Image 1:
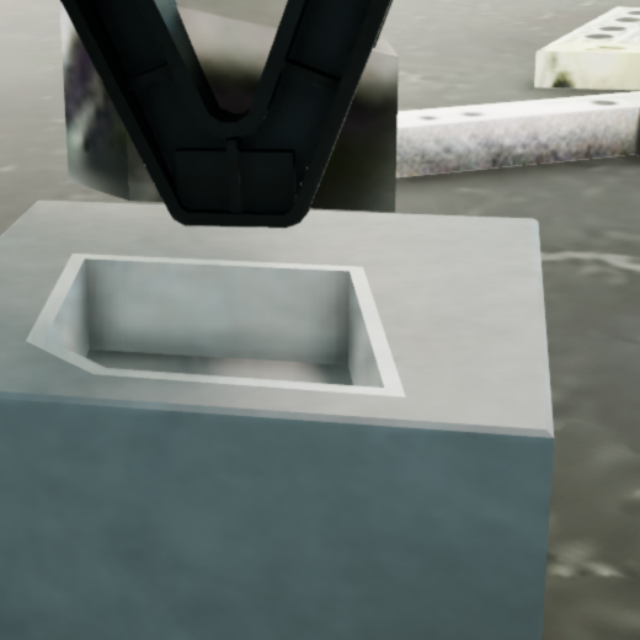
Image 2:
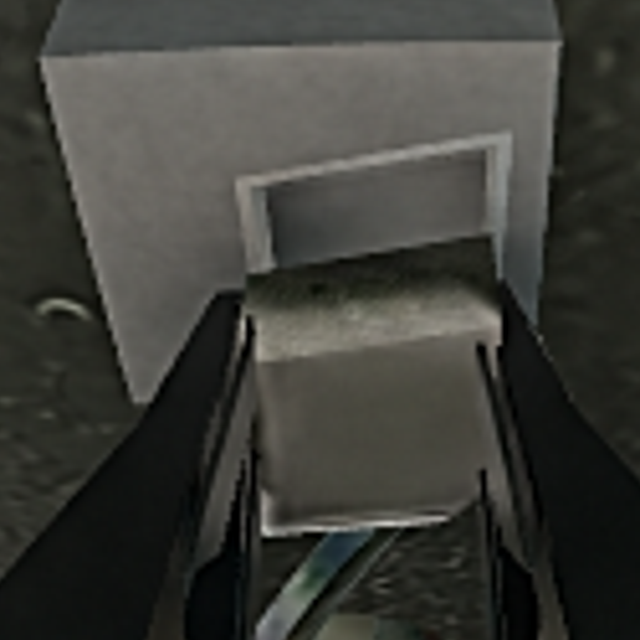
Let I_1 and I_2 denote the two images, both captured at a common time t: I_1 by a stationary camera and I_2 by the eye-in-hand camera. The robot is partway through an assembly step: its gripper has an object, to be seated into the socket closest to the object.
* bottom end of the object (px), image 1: x=231, y=163
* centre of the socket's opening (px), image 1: x=215, y=315
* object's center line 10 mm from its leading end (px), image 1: x=230, y=78
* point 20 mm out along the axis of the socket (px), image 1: x=212, y=153
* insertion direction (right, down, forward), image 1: [0.03, 0.95, 0.31]
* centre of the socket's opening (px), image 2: x=375, y=254
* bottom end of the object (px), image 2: x=371, y=337
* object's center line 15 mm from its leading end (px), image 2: x=370, y=422
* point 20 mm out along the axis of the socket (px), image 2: x=373, y=353
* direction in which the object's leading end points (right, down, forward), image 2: [-0.01, -0.76, 0.65]
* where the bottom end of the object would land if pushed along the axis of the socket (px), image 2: x=373, y=244
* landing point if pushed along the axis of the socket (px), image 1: x=234, y=315
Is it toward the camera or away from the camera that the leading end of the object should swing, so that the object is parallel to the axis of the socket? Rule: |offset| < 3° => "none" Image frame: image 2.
none
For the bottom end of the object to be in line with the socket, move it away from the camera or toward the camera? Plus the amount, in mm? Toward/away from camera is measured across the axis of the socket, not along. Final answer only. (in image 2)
2 mm away
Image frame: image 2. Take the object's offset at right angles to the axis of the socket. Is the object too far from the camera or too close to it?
Too close to the camera, by 2 mm.
